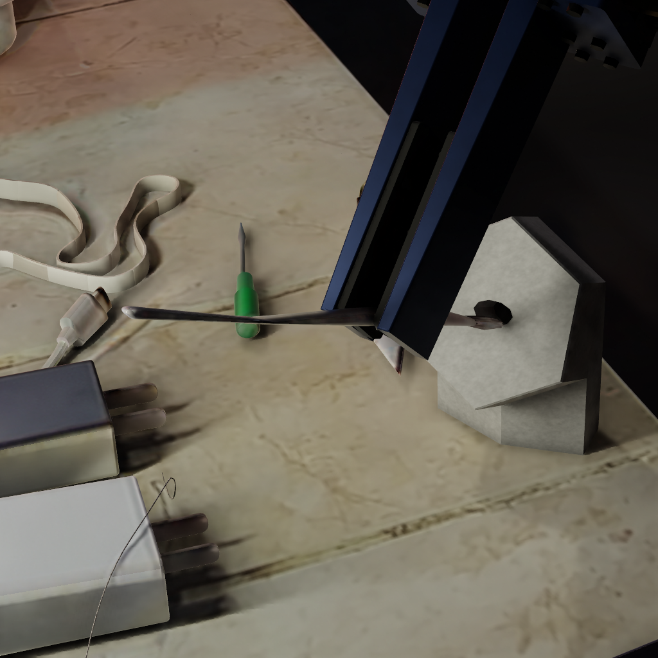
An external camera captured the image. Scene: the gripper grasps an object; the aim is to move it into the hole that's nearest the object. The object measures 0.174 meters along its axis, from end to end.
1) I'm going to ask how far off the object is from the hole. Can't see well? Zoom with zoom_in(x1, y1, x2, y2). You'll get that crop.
zoom_in(450, 260, 560, 370)
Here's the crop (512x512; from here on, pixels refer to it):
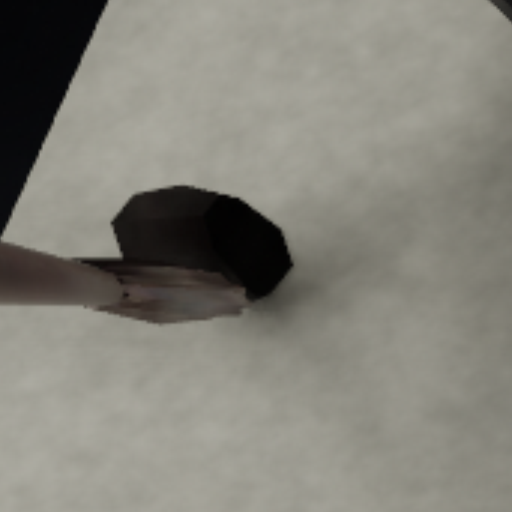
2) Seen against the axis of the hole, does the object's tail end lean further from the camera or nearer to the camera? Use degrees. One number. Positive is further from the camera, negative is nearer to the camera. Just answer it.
-1
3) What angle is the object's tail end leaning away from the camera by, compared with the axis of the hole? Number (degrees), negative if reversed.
-1
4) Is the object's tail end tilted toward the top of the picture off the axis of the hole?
yes
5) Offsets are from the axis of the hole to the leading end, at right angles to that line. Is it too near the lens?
Yes
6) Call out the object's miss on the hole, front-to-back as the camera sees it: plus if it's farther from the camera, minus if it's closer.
-0.8 mm
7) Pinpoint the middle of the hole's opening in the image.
(200, 250)
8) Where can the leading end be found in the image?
(208, 292)
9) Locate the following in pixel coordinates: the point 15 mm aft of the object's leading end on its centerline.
(101, 289)
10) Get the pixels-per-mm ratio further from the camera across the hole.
15.4
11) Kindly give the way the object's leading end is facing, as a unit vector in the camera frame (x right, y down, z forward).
[0.49, 0.01, 0.87]
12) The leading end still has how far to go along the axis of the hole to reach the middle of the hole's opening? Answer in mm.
1.0 mm
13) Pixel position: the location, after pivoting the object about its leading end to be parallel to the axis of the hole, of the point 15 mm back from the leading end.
(99, 302)
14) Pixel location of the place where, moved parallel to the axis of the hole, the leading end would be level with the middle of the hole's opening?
(215, 291)
